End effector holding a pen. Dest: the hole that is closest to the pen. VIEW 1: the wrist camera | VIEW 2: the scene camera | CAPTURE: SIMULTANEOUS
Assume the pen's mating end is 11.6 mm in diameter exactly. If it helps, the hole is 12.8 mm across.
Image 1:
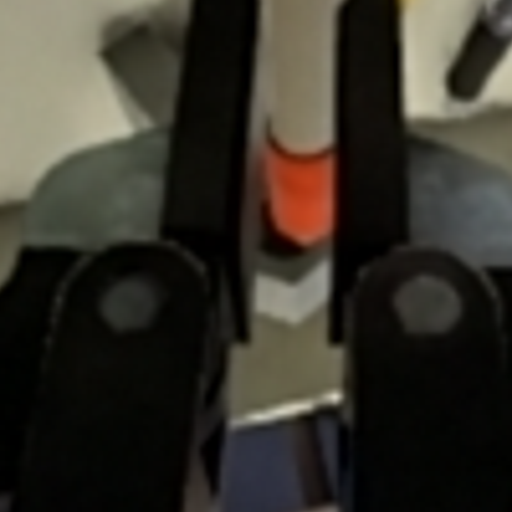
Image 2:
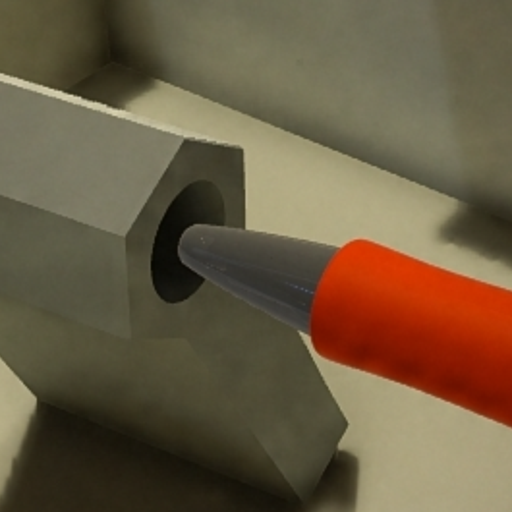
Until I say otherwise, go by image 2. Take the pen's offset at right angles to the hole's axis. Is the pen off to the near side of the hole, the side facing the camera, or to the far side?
near
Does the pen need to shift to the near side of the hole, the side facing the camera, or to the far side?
far
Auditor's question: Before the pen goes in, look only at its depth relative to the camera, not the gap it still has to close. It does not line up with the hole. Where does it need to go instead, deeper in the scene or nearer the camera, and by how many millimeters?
Deeper in the scene, 4.7 mm
